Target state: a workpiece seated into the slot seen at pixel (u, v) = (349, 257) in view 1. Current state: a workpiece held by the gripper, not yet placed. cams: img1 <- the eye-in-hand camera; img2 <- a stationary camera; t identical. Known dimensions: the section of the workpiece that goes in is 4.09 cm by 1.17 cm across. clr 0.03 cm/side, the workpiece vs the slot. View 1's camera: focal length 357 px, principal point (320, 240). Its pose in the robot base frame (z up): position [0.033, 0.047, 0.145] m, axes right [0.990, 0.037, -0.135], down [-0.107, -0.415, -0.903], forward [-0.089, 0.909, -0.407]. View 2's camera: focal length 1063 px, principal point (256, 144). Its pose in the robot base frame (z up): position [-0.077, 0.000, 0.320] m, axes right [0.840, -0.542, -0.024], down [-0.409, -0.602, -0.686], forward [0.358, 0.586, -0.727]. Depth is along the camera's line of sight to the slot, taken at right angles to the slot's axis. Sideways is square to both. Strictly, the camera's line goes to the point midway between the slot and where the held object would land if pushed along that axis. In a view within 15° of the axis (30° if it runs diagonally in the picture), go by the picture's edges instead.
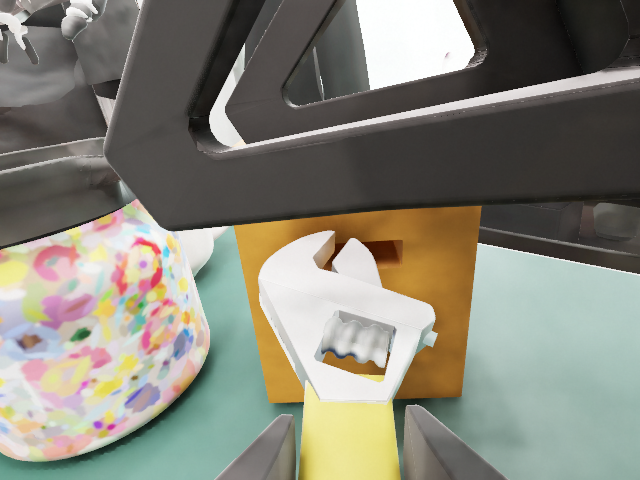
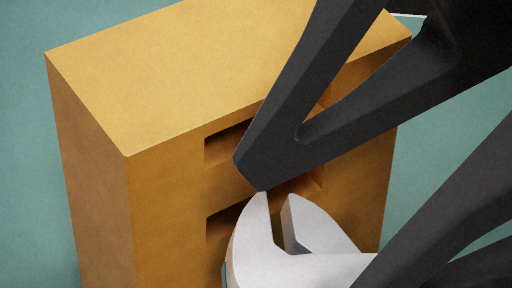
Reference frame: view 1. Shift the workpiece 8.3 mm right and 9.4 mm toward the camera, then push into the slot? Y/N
No. That move goes the wrong way. Swing the workpiece's tail end 13° toward the camera, pivoting on its leading end. Turn it 6° counterclockwise, as seen from its tail end. Move the workpiece 8.3 mm right and 9.4 mm away from the camera. Then slide it straight in.
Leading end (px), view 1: (326, 240)
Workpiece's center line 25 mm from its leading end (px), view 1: (324, 289)
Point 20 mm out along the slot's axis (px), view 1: (351, 283)
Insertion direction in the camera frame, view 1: [0.04, -0.42, 0.91]
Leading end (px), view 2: (252, 201)
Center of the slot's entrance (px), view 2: (265, 203)
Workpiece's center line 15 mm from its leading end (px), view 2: (279, 243)
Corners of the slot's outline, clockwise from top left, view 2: (205, 217), (324, 161), (322, 189), (205, 245)
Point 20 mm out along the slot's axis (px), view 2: (304, 248)
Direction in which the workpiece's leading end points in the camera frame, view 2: [-0.51, -0.75, 0.42]
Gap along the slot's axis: 4.7 mm
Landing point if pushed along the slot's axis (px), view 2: (243, 191)
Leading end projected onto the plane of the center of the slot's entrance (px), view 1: (327, 235)
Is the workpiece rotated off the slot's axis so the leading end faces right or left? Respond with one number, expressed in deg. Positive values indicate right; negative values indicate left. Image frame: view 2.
7
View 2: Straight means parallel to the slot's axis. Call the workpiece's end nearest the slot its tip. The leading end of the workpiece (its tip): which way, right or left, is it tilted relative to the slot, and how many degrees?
Right, 7°
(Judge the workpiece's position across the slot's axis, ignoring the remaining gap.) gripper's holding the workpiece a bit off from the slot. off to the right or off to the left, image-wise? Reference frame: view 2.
to the left
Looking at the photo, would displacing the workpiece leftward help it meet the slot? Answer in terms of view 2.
No
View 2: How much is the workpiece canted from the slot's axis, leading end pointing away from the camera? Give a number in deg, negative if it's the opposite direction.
-11
